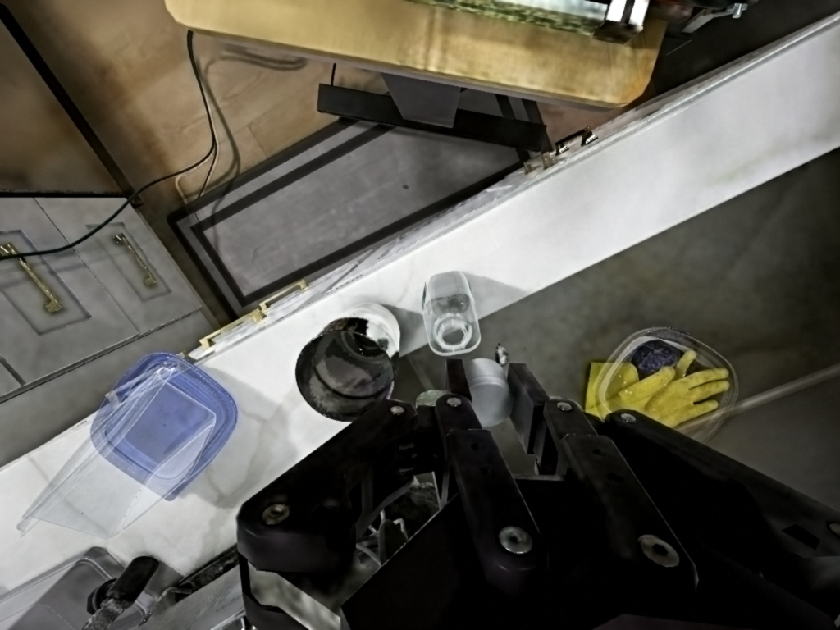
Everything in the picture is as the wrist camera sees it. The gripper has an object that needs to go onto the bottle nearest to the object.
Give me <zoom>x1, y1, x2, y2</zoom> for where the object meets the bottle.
<zoom>420, 300, 540, 420</zoom>
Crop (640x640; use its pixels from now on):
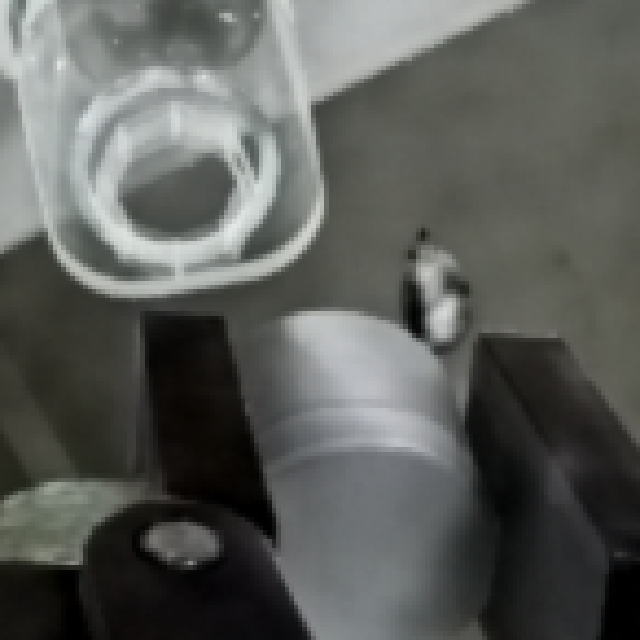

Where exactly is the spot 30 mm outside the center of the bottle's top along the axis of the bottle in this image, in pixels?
(189, 318)

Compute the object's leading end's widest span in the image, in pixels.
272

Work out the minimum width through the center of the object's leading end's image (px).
220

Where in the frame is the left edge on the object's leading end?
(185, 442)

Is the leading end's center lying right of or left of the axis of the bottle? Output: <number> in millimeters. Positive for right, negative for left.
10.1

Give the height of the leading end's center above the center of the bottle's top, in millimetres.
52.9

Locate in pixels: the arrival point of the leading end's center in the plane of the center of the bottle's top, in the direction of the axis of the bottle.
(270, 204)

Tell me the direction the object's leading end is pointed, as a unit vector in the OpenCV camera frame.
[0.00, -0.44, 0.90]

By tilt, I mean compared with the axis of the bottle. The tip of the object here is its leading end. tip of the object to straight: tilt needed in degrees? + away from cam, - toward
+10°

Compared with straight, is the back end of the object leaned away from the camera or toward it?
Away from the camera

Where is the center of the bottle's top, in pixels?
(178, 208)

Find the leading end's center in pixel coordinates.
(319, 422)
